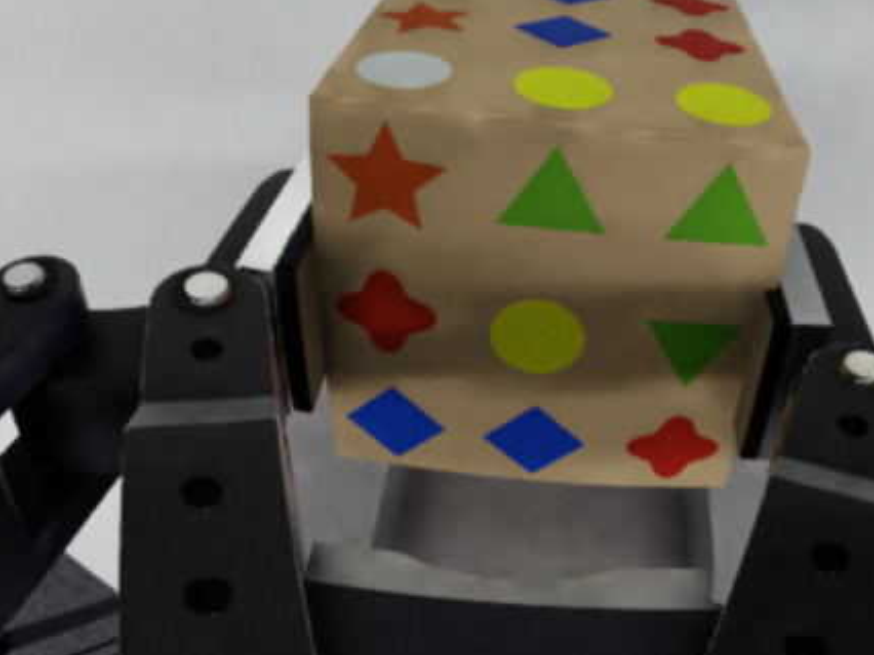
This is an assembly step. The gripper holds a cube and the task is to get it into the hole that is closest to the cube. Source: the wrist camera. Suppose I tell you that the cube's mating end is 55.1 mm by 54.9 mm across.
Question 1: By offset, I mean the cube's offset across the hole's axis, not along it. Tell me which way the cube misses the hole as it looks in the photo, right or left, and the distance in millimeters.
Left, 2 millimeters
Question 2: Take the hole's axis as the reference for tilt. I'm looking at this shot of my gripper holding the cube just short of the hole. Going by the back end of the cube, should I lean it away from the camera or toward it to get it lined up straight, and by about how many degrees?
Toward the camera, 5°
